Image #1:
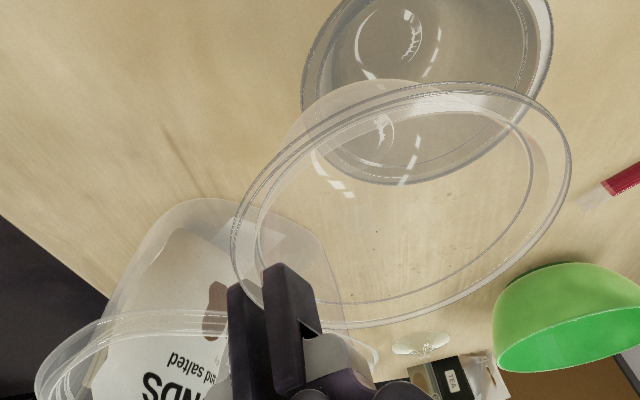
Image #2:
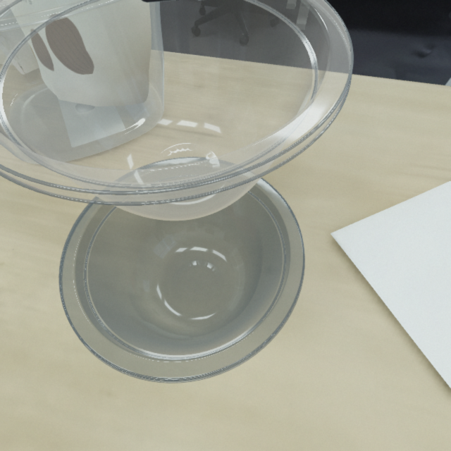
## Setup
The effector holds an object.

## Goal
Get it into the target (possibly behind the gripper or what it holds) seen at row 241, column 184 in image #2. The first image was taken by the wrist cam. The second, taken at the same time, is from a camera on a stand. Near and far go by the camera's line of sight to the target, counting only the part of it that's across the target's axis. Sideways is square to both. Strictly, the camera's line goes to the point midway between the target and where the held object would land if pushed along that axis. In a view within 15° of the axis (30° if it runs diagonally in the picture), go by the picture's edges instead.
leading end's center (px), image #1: x=355, y=141
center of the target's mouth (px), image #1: x=424, y=97
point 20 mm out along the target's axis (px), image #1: x=442, y=126
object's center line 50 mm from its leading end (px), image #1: x=399, y=236
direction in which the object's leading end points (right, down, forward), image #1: [-0.19, -0.68, 0.71]
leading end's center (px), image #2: x=185, y=169
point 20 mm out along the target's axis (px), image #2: x=175, y=212
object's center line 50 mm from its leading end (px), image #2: x=159, y=47
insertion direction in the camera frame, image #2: [0.01, 0.53, 0.85]
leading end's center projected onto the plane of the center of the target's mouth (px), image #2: x=188, y=182
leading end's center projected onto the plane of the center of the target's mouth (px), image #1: x=351, y=129
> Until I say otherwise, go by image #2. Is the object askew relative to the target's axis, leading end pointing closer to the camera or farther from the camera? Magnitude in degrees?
farther, 5 deg
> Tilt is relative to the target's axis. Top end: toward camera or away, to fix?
away
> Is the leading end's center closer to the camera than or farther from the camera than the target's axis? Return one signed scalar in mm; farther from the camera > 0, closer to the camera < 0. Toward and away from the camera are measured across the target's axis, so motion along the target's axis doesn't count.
29.9
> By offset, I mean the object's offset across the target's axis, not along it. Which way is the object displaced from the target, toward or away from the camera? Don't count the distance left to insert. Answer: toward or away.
away
